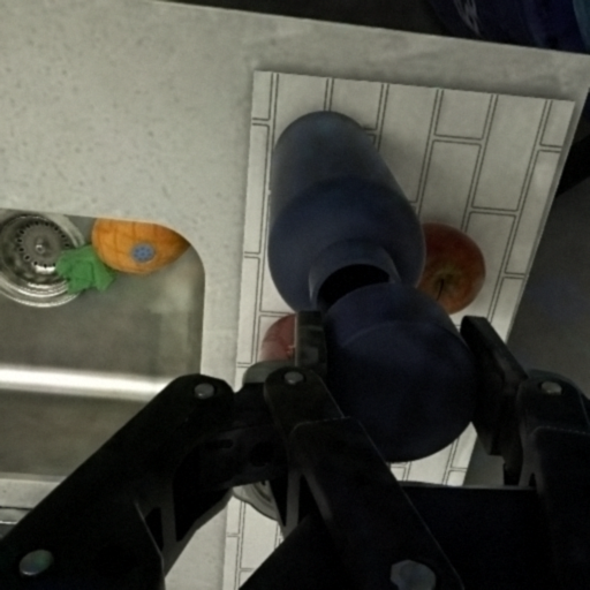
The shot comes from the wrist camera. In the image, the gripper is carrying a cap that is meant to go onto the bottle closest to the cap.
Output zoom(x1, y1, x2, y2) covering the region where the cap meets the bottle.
zoom(220, 160, 530, 470)
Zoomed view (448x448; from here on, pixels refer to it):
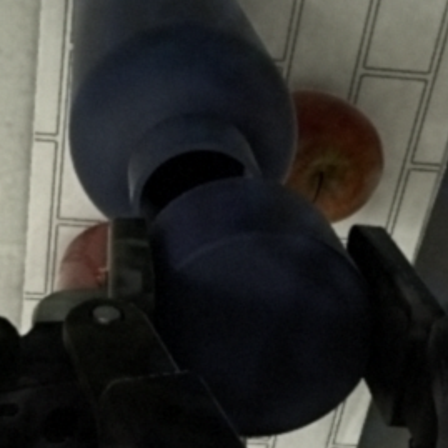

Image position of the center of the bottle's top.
(199, 205)

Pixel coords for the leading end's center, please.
(236, 271)

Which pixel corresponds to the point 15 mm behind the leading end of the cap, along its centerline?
(247, 307)

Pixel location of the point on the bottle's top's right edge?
(266, 187)

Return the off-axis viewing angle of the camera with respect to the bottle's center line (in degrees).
28

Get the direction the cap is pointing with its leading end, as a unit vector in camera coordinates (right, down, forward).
[0.00, -0.36, 0.93]

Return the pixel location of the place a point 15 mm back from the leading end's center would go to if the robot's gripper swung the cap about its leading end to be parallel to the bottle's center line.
(248, 313)

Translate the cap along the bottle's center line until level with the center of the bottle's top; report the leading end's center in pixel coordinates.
(204, 162)

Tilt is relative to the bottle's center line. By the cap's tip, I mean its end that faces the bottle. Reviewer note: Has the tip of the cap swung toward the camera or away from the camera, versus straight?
The tip has swung 6° away from the camera.

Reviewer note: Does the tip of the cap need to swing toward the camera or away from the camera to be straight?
The tip needs to swing 6° toward the camera.

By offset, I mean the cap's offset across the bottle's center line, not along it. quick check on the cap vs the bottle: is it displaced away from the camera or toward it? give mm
toward the camera, 11.7 mm

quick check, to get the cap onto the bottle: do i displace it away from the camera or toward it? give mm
away from the camera, 11.7 mm
